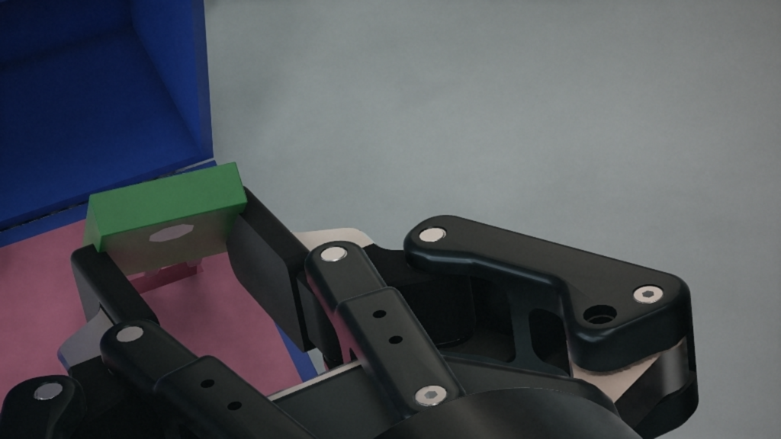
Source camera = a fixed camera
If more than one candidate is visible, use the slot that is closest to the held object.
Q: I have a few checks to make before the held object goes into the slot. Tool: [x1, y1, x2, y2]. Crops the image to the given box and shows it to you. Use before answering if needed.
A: [10, 90, 310, 390]
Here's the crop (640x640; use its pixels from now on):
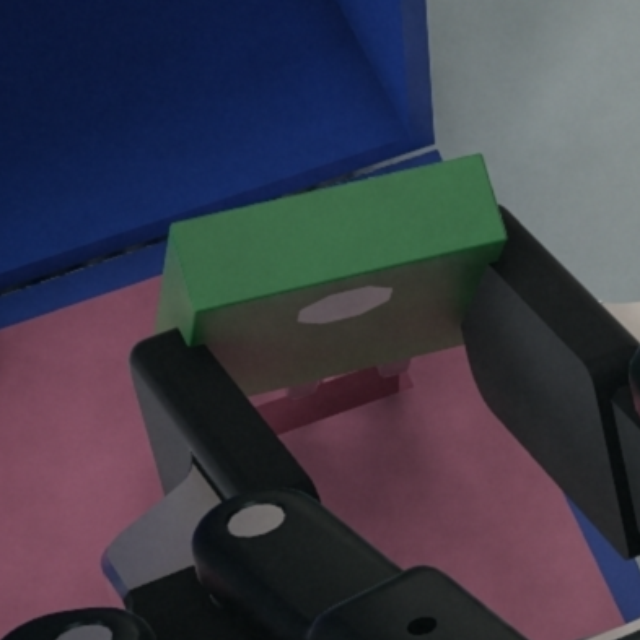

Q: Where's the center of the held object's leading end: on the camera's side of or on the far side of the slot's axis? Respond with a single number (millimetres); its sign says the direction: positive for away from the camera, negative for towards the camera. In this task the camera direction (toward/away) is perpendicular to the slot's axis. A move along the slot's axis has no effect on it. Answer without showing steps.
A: +2

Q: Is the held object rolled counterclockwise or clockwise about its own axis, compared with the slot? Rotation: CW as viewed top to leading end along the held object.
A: clockwise

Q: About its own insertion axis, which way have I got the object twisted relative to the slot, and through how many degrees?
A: Clockwise, through 6 degrees.

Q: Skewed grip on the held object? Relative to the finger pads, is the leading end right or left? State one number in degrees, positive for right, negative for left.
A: +1

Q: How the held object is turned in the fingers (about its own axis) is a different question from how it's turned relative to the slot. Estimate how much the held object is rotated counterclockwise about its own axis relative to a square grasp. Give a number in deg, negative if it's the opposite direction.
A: -8

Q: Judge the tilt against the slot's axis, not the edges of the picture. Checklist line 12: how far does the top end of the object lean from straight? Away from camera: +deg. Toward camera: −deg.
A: -12°

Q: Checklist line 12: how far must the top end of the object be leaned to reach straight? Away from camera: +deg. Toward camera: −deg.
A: 12°

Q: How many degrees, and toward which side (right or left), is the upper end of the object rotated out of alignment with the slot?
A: 5° to the right

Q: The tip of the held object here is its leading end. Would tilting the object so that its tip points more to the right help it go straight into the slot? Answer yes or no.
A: yes

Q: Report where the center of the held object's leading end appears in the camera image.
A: (295, 393)

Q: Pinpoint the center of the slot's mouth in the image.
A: (297, 410)

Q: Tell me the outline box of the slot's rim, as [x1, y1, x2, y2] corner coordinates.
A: [182, 361, 409, 461]

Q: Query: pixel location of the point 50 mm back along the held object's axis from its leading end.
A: (336, 244)

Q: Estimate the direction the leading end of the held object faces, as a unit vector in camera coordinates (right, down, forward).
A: [-0.20, 0.31, 0.93]

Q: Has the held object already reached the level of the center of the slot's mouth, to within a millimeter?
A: yes

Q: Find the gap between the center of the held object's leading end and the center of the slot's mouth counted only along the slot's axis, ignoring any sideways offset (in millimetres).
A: 1 mm

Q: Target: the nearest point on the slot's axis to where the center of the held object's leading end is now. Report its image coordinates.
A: (297, 407)
